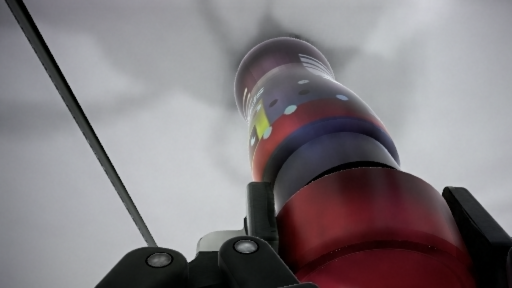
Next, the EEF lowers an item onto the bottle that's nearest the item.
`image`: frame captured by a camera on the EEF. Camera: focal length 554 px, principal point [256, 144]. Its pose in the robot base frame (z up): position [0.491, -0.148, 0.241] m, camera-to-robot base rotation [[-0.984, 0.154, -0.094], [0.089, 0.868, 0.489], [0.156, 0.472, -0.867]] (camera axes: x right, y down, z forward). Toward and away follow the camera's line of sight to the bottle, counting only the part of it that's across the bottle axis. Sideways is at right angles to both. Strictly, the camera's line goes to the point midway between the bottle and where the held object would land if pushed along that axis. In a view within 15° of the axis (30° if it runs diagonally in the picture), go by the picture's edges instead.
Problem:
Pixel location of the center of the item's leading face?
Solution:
[359, 239]
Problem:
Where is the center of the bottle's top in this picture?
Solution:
[351, 220]
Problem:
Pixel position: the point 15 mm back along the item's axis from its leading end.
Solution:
[367, 277]
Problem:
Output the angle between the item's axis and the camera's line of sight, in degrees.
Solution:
43 degrees
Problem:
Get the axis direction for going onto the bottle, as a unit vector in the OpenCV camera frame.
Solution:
[-0.16, -0.47, 0.87]
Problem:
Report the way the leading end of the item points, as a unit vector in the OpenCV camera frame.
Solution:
[0.02, -0.54, 0.84]
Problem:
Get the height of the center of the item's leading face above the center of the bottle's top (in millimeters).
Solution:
9.8 mm
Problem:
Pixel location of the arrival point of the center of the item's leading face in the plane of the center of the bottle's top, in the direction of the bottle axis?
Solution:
[349, 218]
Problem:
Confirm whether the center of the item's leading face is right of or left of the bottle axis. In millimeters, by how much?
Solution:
Left, 0.3 mm
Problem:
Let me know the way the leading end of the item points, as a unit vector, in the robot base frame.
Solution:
[-0.19, -0.05, -0.98]
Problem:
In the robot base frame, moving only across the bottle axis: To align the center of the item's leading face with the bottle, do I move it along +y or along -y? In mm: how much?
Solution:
+y, 0.7 mm
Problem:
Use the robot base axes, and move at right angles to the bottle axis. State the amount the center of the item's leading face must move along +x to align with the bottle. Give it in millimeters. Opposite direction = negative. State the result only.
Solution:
-0.6
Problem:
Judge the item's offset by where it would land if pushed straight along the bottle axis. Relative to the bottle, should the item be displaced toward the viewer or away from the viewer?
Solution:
Away from the viewer
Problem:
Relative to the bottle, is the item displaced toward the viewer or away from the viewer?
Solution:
Toward the viewer
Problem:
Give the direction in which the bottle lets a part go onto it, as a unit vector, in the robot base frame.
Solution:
[0.00, 0.00, -1.00]
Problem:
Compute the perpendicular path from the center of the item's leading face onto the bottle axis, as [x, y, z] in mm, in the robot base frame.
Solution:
[-0.6, 0.7, 0.0]
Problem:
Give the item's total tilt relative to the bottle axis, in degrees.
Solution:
11 degrees
